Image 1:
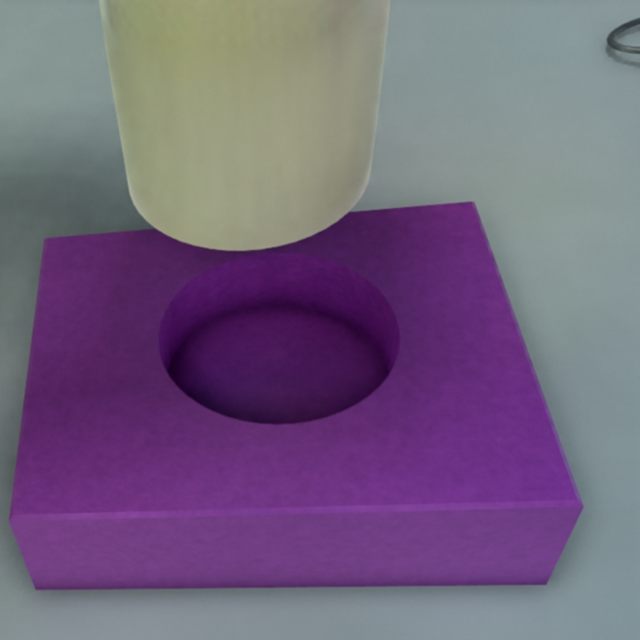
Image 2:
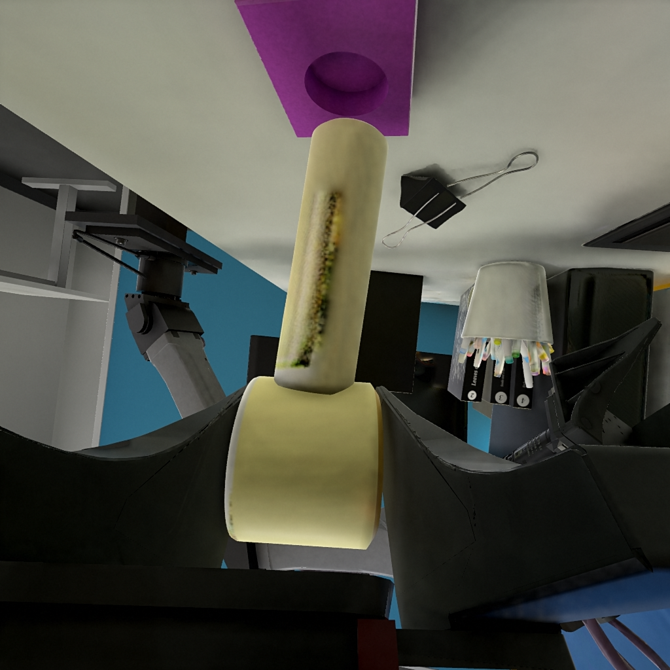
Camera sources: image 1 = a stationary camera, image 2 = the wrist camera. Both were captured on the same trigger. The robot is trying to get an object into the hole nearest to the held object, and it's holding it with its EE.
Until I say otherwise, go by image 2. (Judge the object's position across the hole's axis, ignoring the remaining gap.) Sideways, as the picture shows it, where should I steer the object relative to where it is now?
Further left

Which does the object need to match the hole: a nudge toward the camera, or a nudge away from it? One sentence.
It needs a nudge away from the camera.

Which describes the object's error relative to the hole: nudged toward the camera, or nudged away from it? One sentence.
It's nudged toward the camera.

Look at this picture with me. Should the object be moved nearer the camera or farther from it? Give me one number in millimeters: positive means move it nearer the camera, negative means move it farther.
-4 mm
